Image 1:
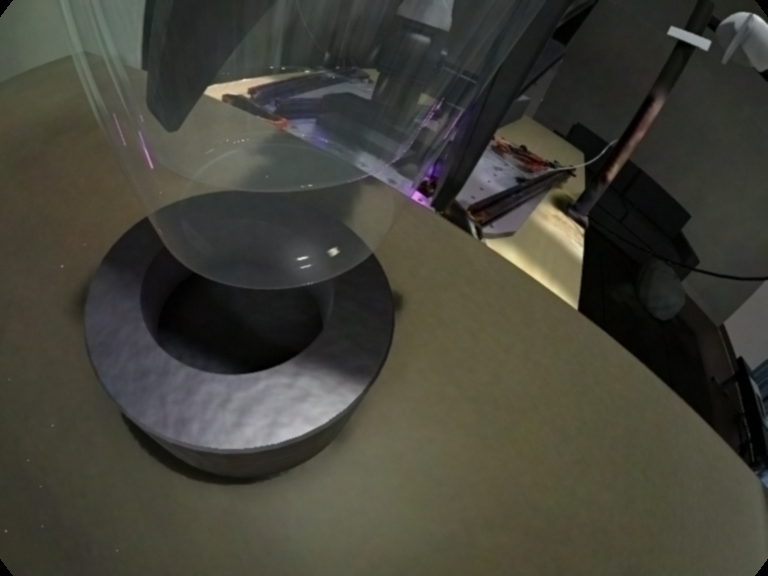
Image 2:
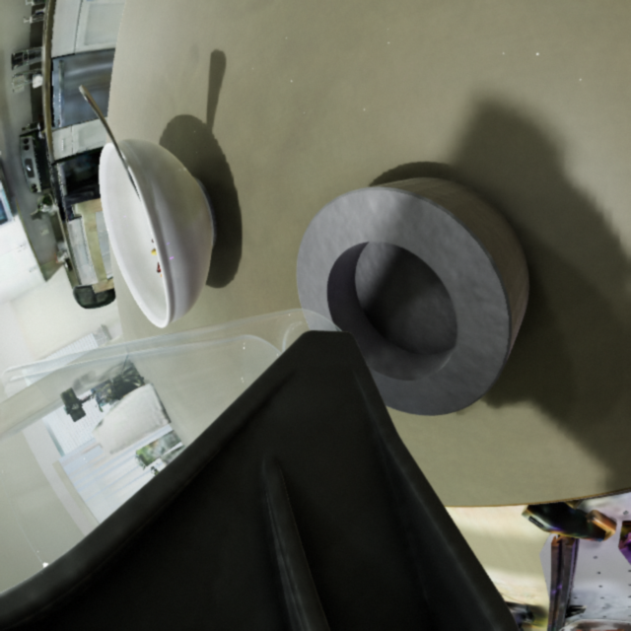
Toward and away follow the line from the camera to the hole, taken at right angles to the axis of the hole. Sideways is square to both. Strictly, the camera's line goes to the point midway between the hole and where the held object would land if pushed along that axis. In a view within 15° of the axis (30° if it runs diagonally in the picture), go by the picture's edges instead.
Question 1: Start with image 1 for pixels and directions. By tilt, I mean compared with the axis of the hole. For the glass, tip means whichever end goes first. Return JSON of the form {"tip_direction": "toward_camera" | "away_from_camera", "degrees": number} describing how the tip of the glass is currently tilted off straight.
{"tip_direction": "away_from_camera", "degrees": 5}
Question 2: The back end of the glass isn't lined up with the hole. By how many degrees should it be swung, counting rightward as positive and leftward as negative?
+5°
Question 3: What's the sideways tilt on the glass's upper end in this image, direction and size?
Left, 5°
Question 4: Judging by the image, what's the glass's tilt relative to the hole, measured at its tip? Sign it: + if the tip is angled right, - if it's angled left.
5°
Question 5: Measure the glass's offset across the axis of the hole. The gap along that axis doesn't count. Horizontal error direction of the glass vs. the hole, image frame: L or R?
R
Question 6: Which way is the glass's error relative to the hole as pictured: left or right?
Right
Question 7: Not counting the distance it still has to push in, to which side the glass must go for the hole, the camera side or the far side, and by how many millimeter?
To the far side, 4 mm.
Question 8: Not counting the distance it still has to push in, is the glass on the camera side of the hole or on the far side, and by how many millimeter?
On the camera side, 4 mm.
